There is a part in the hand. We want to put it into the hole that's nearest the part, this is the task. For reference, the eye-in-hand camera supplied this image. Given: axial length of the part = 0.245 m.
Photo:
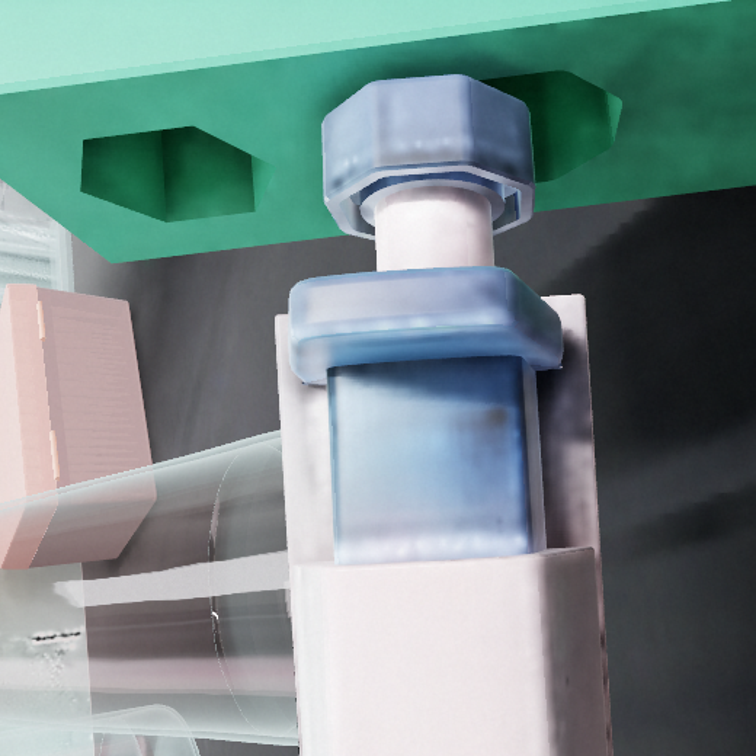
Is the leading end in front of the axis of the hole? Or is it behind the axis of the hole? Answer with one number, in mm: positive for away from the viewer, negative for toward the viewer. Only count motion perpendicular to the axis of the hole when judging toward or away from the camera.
-5.9
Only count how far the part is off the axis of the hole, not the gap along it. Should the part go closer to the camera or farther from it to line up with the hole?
Farther
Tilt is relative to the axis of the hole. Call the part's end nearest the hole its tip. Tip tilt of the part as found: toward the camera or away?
As found, the tip is tilted 3° toward the camera.
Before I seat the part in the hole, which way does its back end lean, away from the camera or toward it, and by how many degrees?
Away from the camera, by 3 degrees.
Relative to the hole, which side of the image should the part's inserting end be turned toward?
Left
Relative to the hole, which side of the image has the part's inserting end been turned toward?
Right
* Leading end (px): [428, 127]
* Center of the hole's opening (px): [516, 137]
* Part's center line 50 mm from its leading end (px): [460, 715]
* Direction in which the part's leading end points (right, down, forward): [-0.06, -1.00, 0.07]
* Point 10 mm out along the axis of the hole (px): [529, 238]
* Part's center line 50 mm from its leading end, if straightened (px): [491, 721]
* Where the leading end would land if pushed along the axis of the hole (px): [426, 112]
